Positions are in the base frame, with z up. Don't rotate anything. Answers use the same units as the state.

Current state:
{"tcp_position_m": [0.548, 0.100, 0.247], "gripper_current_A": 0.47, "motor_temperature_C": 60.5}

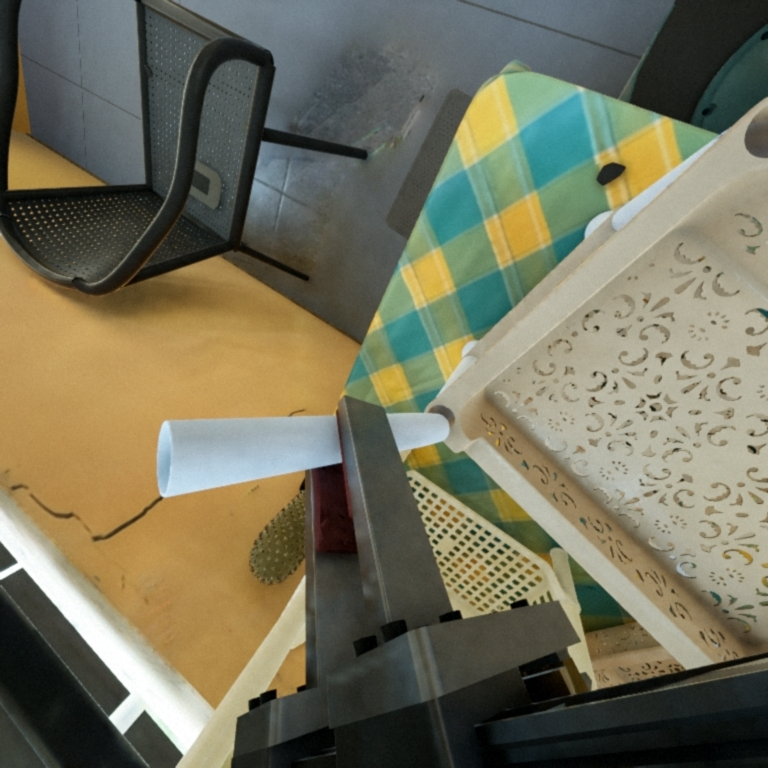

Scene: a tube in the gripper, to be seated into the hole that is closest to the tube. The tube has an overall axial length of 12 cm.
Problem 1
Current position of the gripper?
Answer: [0.548, 0.100, 0.247]

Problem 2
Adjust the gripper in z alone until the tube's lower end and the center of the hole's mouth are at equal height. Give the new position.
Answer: [0.548, 0.100, 0.239]

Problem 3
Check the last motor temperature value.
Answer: 60.5 C

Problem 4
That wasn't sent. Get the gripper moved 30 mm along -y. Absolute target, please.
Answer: [0.548, 0.070, 0.247]
